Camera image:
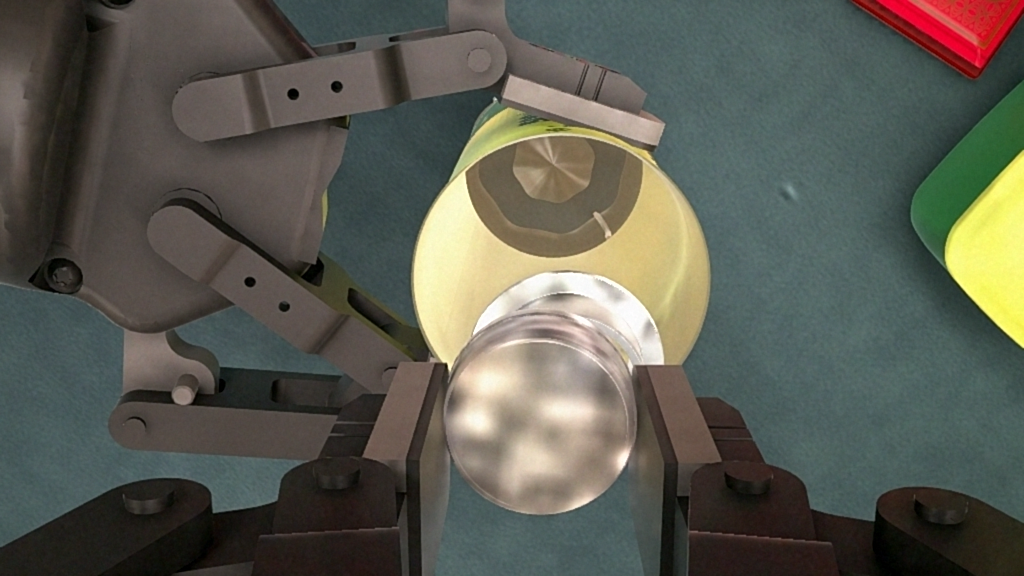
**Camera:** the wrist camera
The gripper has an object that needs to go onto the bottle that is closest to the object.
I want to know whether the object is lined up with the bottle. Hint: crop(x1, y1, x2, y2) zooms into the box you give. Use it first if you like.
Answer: crop(360, 190, 740, 570)
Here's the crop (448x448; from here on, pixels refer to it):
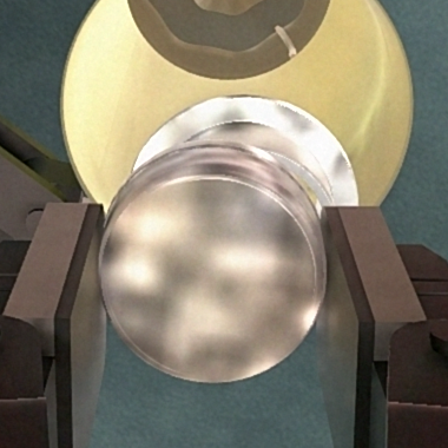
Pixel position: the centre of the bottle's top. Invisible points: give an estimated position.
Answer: (243, 237)
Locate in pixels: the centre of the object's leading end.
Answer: (212, 246)
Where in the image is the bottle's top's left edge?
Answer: (147, 242)
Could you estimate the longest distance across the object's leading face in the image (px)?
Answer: 221
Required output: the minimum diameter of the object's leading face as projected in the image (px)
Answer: 210
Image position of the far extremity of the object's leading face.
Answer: (217, 350)
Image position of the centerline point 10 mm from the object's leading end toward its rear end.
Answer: (212, 271)
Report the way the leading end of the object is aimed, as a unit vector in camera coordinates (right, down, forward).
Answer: [0.03, -0.21, 0.98]
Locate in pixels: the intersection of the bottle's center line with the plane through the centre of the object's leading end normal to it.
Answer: (244, 248)
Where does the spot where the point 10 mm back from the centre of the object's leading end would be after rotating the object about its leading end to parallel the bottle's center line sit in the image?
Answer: (212, 277)
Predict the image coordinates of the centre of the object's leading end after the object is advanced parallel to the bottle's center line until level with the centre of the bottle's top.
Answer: (212, 235)
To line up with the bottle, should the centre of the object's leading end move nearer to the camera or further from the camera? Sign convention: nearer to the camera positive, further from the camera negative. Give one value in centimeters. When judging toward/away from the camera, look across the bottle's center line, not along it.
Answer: 0.0
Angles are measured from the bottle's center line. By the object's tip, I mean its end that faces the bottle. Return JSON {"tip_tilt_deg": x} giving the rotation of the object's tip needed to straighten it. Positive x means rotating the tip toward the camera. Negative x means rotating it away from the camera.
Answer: {"tip_tilt_deg": 4}
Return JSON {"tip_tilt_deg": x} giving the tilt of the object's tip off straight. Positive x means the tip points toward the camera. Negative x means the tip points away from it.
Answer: {"tip_tilt_deg": -4}
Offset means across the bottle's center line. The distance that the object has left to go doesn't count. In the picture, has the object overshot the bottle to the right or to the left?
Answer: It has overshot to the left.
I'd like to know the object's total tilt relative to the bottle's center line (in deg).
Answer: 4
